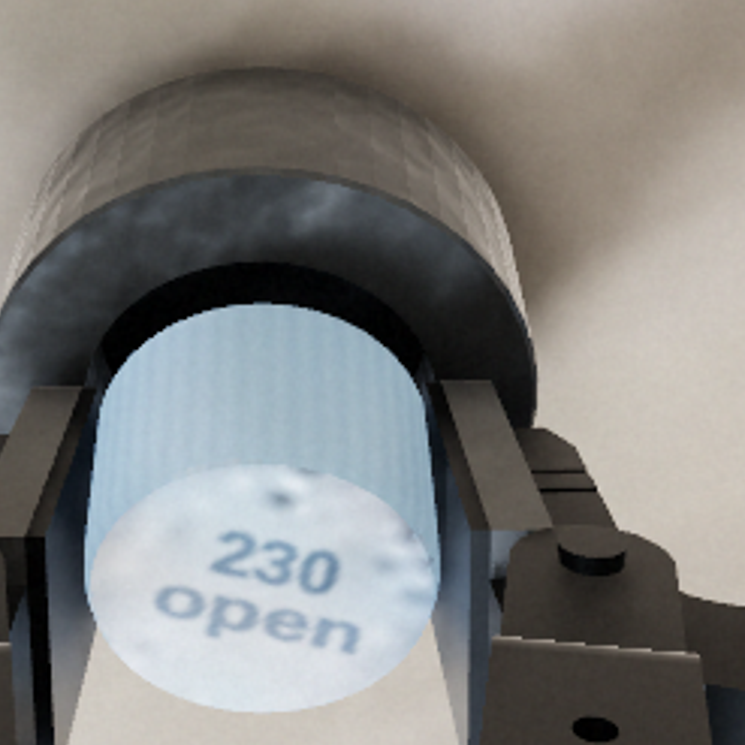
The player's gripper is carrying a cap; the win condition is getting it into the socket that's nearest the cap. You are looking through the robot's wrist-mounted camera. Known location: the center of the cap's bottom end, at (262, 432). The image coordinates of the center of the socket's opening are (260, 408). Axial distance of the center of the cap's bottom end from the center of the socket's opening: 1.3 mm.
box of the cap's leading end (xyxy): [98, 299, 427, 552]
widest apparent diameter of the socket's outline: 353 px
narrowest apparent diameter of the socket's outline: 276 px
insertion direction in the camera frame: [0.02, -0.49, 0.87]
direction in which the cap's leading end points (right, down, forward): [0.00, -0.50, 0.87]
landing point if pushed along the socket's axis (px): (263, 425)
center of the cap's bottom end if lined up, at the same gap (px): (260, 416)
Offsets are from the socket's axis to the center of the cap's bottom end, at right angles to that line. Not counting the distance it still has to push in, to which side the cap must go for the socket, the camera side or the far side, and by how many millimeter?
To the camera side, 2.2 mm.
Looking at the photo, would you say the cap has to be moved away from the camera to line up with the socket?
No
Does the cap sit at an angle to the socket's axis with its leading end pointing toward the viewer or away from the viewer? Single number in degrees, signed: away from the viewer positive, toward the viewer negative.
0
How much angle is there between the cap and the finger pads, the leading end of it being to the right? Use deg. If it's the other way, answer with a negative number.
0
